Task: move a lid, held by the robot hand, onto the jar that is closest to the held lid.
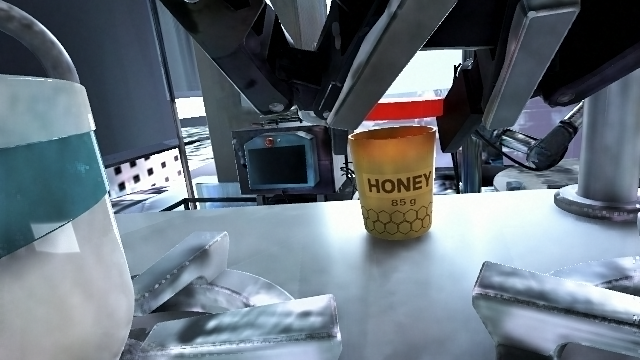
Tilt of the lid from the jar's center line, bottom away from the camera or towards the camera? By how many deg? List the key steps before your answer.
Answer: If it were straight, the lid would be seen about 85° from end-on
It's seen about 85° from end-on
Its tail end leans 85 - 85 = 0°
So: 0°

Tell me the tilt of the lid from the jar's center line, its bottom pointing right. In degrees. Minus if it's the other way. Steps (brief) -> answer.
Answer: Bottom at (390, 115)
10 mm back along its center line: (390, 95)
If it were straight, that would be at (388, 95)
The difference has a component of 1.2 px right
At about 2.1 px/mm, that's 1.2 / 2.1 = 0.6 mm
Its tail end leans asin(0.6 / 10) = 3° that way, so its bottom points left
So: -3

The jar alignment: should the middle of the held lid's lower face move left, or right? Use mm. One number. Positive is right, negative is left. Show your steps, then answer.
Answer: Bottom at (390, 115), jar at (390, 131)
Gap along the axis ≈ 8.8 mm
Pushed straight on, it lands at (391, 133)
Its miss has a component of 0.2 px right
Scale that way ≈ 2.0 px/mm
Offset = 0.2 / 2.0 = 0.1 mm
So: -0.1

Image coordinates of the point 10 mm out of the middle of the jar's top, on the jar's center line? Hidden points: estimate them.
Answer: (389, 112)

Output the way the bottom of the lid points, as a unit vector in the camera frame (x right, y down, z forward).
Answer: [0.05, 0.97, 0.25]

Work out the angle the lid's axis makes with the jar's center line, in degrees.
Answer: 3°
